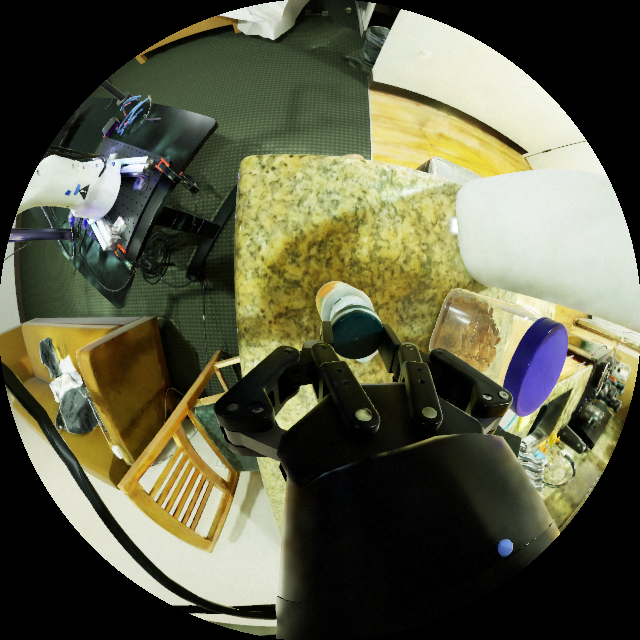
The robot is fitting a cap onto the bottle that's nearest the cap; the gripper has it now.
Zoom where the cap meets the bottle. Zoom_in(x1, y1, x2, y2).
zoom_in(300, 280, 400, 380)
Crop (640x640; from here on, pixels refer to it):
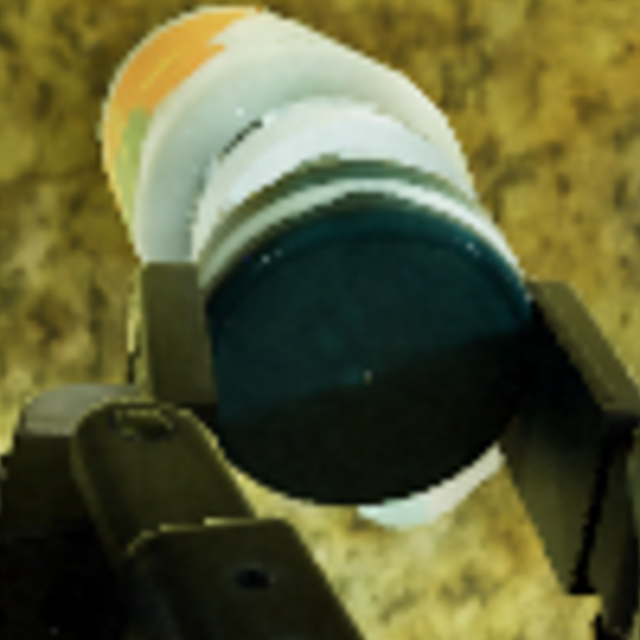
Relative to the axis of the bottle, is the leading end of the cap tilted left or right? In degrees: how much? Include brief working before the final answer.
Leading end at (350, 308)
10 mm back along its center line: (361, 355)
If it were straight, that would be at (370, 334)
The difference has a component of 7.3 px left
At about 8.49 px/mm, that's 7.3 / 8.49 = 0.9 mm
Its rear end leans asin(0.9 / 10) = 5° that way, so its leading end points right
Answer: 5 deg right
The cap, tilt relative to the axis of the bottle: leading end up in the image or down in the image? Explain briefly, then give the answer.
Leading end at (350, 308)
10 mm back along its center line: (361, 355)
If it were straight, that would be at (370, 334)
The difference has a component of 21.3 px down in the image
At about 8.33 px/mm, that's 21.3 / 8.33 = 2.6 mm
Its rear end leans asin(2.6 / 10) = 15° that way, so its leading end points up in the image
Answer: Up
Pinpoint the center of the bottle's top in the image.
(350, 265)
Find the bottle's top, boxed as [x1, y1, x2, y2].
[207, 123, 487, 401]
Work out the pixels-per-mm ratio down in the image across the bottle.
7.4
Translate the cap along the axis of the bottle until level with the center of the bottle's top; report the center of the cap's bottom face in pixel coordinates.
(323, 273)
